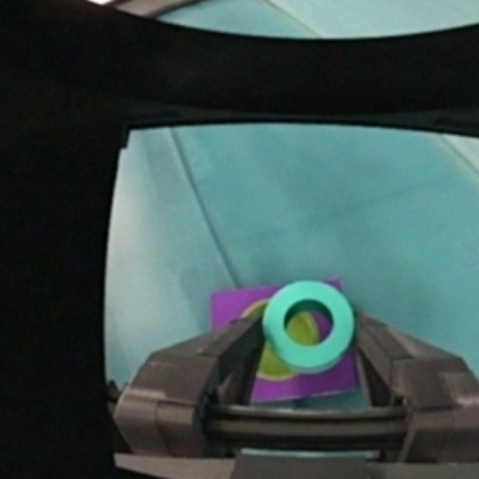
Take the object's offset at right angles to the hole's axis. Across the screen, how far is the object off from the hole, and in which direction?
20 mm to the right
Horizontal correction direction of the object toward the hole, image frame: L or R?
L
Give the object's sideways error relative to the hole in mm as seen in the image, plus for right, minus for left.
+20 mm
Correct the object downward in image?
No
